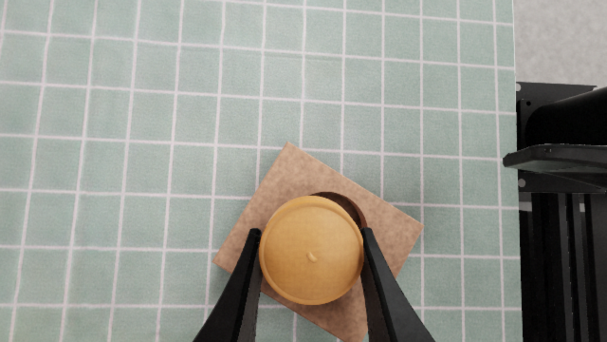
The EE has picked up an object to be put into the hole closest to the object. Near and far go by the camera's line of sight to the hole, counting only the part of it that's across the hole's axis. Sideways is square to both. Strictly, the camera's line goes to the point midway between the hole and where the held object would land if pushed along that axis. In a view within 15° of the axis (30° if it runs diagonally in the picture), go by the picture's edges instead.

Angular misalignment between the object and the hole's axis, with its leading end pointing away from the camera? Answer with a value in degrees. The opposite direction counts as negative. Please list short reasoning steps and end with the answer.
Leading end at [310, 241]
20 mm back along its center line: [311, 256]
If it were straight, that would be at [313, 251]
The difference has a component of 3.1 px further from the camera
At about 1.8 px/mm, that's 3.1 / 1.8 = 1.7 mm
Its back end leans asin(1.7 / 20) = 5° that way, so its leading end points nearer to the camera
=> -5
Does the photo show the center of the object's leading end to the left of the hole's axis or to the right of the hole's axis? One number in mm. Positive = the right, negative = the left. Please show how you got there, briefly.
Leading end at [310, 241], hole at [326, 234]
Gap along the axis ≈ 14.6 mm
Pushed straight in, it lands at [308, 236]
Its miss has a component of 16.5 px to the left
Scale that way ≈ 1.37 px/mm
Offset = 16.5 / 1.37 = 12.0 mm
=> -12.0
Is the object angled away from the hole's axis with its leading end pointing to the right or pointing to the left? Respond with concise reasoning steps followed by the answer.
Leading end at [310, 241]
20 mm back along its center line: [311, 256]
If it were straight, that would be at [313, 251]
The difference has a component of 3.7 px to the left
At about 1.79 px/mm, that's 3.7 / 1.79 = 2.1 mm
Its back end leans asin(2.1 / 20) = 6° that way, so its leading end points to the right
=> Right
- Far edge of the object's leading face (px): [330, 282]
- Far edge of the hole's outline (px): [345, 273]
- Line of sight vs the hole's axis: 16 degrees
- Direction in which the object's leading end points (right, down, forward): [0.00, -0.06, 1.00]
